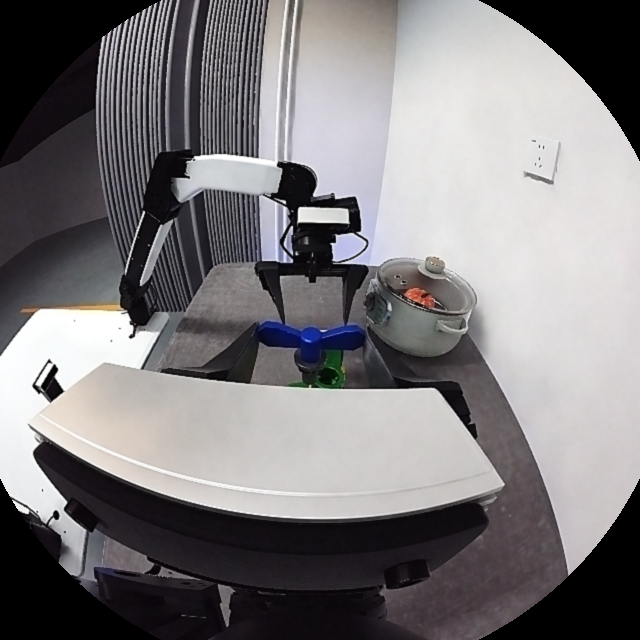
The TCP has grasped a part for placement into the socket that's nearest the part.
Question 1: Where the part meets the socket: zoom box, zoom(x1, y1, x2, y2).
zoom(250, 340, 350, 440)
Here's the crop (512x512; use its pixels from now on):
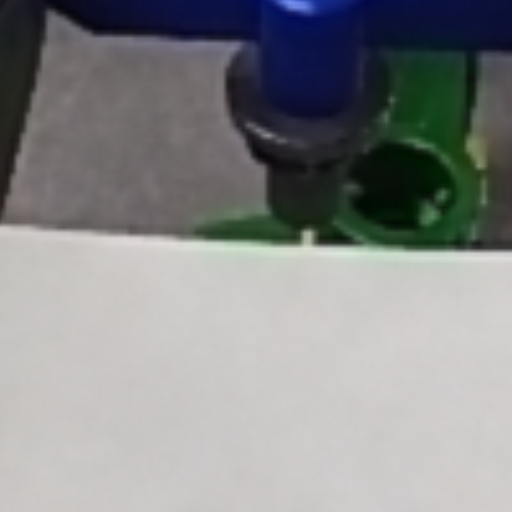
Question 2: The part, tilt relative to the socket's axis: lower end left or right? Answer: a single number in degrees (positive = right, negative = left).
0
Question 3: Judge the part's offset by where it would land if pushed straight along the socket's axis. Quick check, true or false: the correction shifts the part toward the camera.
False
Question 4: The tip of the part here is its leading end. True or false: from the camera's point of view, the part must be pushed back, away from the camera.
True
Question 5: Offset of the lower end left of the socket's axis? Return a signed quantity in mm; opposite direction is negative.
15.8
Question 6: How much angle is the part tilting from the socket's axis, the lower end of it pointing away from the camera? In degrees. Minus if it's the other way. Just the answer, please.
1
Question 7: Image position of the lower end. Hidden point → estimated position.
[303, 204]
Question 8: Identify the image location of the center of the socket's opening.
[400, 182]
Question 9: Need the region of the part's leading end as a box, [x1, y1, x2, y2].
[266, 175, 341, 235]
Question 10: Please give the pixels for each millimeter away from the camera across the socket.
4.3
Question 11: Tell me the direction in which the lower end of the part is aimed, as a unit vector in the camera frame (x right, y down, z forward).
[-0.06, 0.76, 0.64]
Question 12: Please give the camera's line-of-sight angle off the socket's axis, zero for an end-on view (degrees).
39
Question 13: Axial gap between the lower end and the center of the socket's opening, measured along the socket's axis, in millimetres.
15.6 mm
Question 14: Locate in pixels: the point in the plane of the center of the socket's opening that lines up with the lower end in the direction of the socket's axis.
[301, 259]
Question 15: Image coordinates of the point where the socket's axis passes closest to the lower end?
[407, 126]
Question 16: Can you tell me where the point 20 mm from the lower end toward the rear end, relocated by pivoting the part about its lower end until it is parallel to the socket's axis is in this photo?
[307, 124]
